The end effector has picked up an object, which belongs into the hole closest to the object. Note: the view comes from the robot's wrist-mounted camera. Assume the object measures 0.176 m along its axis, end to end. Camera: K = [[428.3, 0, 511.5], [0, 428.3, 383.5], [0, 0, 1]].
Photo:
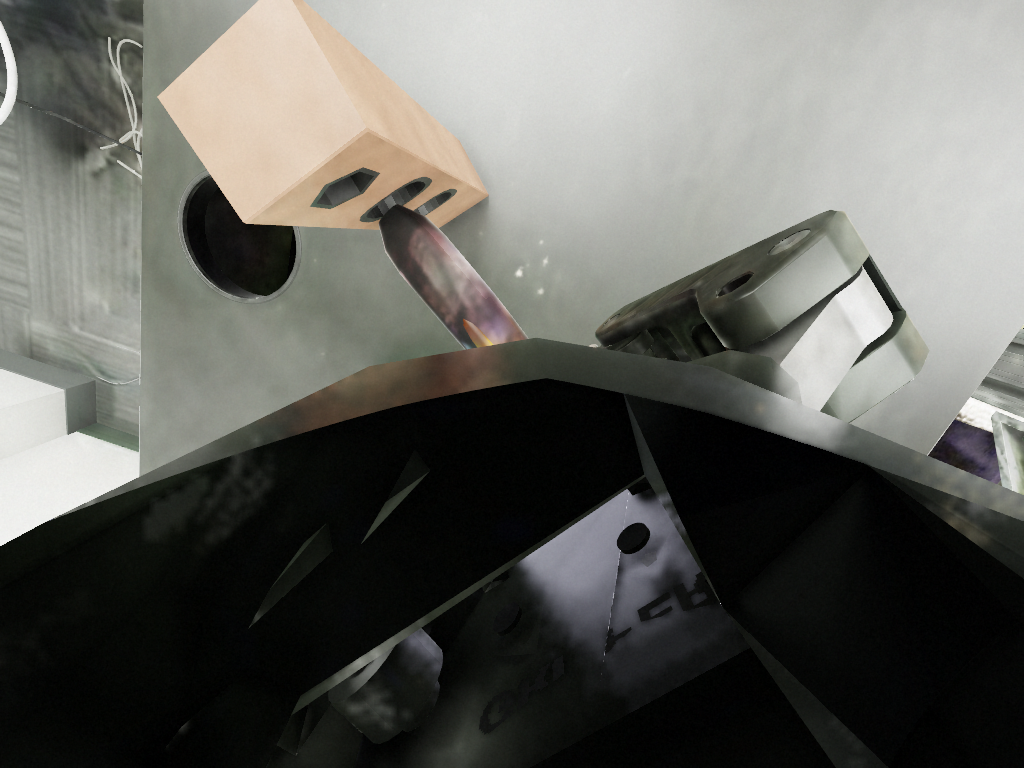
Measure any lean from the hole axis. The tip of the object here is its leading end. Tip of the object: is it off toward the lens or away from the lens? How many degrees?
Away from the lens, 11°

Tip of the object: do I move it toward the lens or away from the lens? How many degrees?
Toward the lens, 11°

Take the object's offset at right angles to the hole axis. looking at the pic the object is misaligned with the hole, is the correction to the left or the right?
to the right

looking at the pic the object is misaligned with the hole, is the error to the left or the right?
to the left

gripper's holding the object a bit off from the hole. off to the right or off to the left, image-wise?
to the left

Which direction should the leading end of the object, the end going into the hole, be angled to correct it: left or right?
right

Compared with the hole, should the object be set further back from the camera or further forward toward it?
Further forward

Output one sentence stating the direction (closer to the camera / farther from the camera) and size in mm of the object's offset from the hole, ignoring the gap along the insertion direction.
The object is 4 mm farther from the camera.
